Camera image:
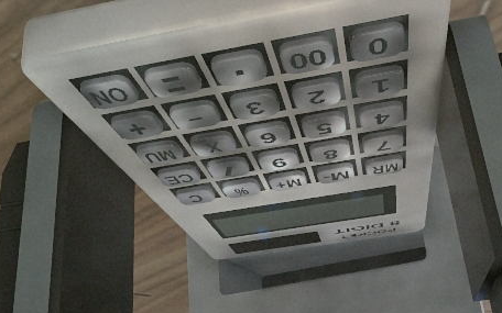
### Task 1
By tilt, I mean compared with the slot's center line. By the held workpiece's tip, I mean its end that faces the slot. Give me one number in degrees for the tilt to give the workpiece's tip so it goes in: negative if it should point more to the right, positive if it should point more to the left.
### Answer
-10°
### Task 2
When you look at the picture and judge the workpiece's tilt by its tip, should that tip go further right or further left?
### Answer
The tip should go further right.
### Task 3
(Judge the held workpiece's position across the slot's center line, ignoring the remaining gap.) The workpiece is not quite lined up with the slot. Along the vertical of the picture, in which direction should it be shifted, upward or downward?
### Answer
Downward
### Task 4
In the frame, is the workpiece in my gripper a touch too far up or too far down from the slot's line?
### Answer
up
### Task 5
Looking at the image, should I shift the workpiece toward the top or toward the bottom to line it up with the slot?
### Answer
Shift it toward the bottom of the image.
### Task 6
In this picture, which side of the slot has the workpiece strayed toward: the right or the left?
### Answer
It has strayed toward the right.
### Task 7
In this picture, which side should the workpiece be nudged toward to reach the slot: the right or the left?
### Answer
It should be nudged toward the left.
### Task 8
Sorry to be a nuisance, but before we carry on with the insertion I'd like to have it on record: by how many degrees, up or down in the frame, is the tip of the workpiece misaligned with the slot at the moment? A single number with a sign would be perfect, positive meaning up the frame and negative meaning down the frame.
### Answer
-4°
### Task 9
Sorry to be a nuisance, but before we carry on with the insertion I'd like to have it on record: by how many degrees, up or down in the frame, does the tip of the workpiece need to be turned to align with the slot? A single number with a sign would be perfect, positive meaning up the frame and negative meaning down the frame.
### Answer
+4°
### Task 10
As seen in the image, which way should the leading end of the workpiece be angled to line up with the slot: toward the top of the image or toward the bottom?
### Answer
top
